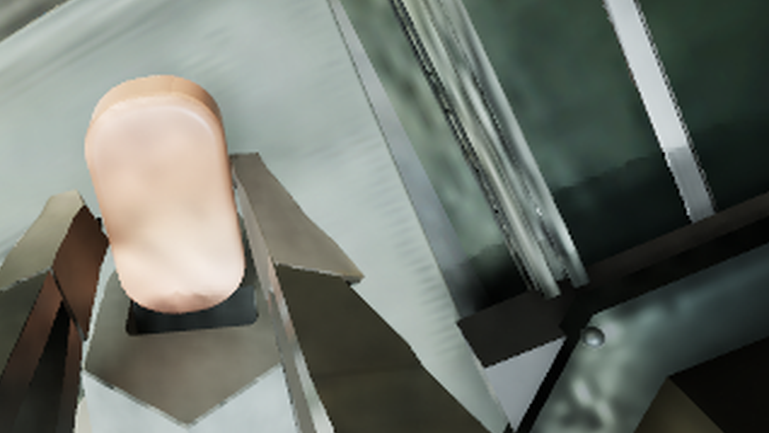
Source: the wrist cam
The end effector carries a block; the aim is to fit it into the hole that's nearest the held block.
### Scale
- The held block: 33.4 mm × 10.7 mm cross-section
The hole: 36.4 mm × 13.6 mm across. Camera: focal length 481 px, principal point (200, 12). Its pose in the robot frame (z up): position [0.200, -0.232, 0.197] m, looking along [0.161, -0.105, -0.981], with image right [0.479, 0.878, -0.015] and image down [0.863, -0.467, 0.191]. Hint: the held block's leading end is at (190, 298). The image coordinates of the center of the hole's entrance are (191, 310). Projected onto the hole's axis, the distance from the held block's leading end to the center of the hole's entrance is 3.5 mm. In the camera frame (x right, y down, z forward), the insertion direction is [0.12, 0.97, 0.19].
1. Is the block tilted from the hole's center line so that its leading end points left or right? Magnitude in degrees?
3° right

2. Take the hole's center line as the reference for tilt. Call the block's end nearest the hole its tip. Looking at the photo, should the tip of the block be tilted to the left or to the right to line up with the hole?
To the left.

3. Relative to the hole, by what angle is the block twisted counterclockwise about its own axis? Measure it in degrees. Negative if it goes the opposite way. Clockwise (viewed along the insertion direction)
+2

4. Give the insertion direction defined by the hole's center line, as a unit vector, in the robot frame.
[0.93, -0.37, 0.00]

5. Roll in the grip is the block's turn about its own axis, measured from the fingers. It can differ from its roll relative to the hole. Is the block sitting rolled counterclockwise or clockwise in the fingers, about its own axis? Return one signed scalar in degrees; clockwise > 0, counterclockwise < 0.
0

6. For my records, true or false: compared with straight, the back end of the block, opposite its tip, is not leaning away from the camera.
True

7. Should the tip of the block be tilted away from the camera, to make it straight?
No

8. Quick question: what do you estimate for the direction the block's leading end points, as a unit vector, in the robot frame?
[0.93, -0.34, -0.15]
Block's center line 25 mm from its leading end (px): (175, 228)
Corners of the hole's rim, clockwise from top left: (131, 297), (254, 285), (259, 324), (123, 336)
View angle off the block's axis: 41°
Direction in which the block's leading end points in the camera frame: [0.15, 0.93, 0.33]
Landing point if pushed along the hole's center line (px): (192, 308)
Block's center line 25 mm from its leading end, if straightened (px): (179, 217)
